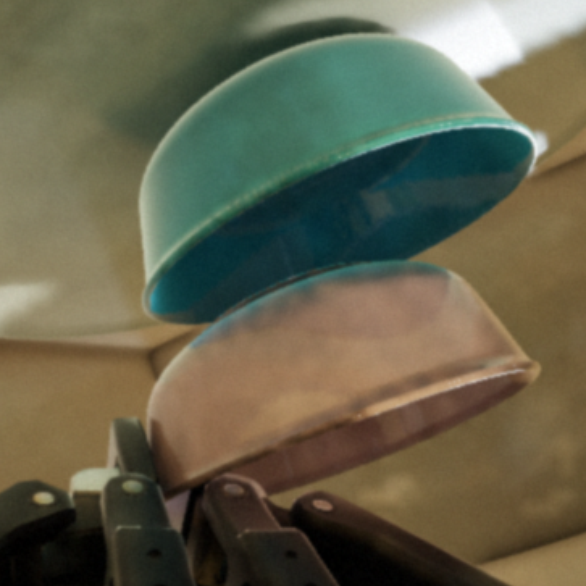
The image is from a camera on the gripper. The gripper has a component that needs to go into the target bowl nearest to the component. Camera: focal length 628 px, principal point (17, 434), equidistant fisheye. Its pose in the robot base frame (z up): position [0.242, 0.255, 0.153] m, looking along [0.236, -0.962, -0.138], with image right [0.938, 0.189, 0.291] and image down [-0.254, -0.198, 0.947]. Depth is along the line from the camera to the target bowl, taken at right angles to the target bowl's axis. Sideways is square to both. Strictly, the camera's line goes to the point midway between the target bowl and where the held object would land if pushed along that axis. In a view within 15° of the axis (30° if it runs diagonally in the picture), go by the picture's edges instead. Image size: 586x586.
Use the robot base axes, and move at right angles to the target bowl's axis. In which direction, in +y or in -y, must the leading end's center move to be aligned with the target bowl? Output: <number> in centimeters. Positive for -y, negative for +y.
-2.54
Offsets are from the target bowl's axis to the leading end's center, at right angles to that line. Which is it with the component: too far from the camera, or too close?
Too far from the camera, 13.9 mm.
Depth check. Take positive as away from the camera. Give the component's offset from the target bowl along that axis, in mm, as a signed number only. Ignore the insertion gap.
+13.9
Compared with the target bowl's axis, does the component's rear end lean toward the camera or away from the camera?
toward
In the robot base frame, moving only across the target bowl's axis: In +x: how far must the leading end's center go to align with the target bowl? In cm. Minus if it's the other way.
0.57
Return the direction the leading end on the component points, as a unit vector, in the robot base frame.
[0.09, -0.12, -0.99]
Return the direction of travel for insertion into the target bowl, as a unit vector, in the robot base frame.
[0.00, 0.00, -1.00]
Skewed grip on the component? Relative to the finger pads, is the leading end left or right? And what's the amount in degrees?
left, 16 degrees
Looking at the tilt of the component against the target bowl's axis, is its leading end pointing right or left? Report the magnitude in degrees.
left, 1 degree
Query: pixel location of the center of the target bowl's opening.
(347, 241)
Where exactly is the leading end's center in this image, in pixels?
(296, 320)
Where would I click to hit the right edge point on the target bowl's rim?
(526, 168)
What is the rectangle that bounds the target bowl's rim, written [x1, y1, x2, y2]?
[150, 126, 529, 323]
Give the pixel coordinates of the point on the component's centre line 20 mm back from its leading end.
(321, 384)
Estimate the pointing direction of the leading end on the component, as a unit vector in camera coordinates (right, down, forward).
[-0.23, -0.93, 0.27]
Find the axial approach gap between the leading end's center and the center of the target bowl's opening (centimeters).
1.20 cm
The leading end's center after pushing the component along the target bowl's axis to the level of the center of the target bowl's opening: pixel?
(281, 281)
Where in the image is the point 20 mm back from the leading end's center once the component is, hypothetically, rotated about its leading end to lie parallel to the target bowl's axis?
(321, 386)
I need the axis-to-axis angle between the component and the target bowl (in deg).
9 degrees
